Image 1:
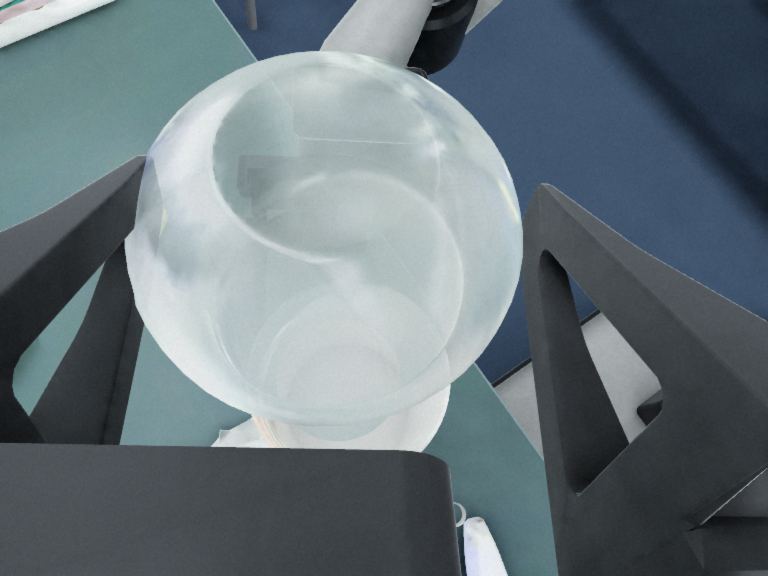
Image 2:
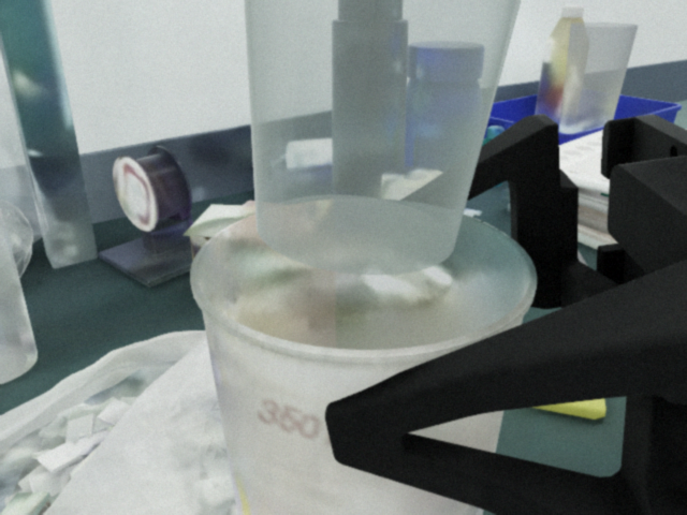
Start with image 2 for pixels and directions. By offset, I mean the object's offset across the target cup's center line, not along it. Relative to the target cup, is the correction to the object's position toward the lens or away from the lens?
Toward the lens
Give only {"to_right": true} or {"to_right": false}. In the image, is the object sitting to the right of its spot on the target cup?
{"to_right": false}
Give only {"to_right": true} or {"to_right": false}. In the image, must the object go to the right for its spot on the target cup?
{"to_right": true}
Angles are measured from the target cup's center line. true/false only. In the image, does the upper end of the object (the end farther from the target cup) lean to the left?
false
